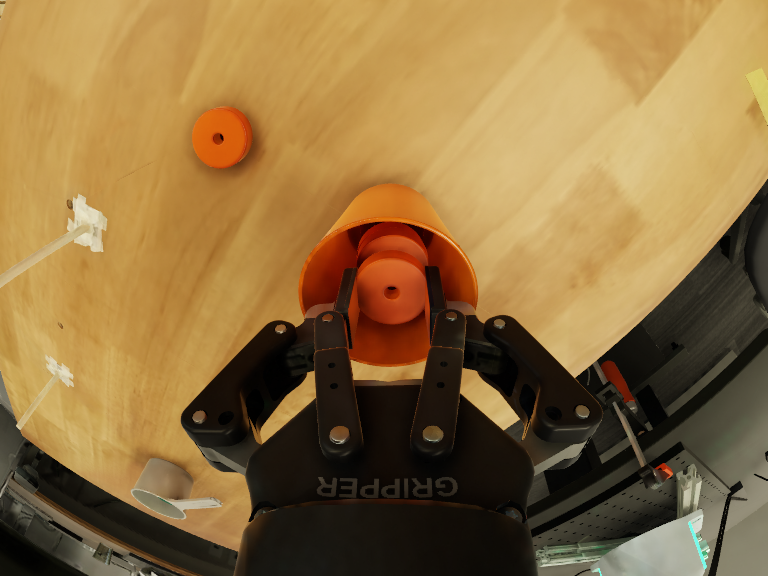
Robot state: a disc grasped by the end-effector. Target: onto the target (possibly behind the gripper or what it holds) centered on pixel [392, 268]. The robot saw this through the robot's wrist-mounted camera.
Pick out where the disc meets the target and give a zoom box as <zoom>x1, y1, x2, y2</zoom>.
<zoom>310, 180, 470, 340</zoom>
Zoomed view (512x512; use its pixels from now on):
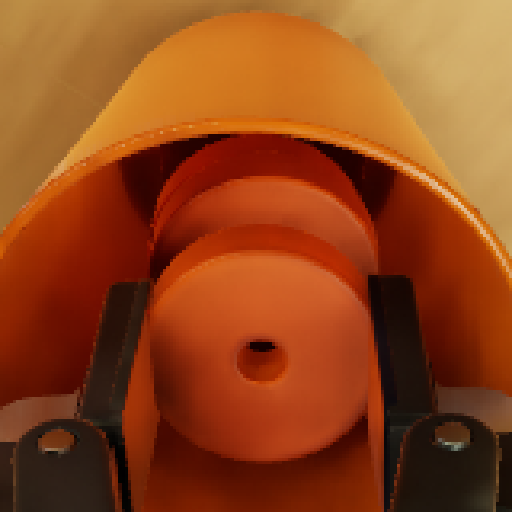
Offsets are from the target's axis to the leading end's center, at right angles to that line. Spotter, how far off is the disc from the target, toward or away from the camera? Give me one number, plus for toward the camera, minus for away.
-6.7 mm
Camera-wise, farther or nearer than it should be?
Farther
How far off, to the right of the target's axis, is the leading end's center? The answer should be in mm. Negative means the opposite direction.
-0.2
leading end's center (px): [262, 330]
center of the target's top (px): [264, 283]
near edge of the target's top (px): [266, 175]
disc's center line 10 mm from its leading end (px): [261, 362]
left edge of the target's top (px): [146, 281]
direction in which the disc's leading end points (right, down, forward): [0.03, -0.48, 0.88]
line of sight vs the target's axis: 29.9°
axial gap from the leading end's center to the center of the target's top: 3.3 mm
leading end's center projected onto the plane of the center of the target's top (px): [262, 319]
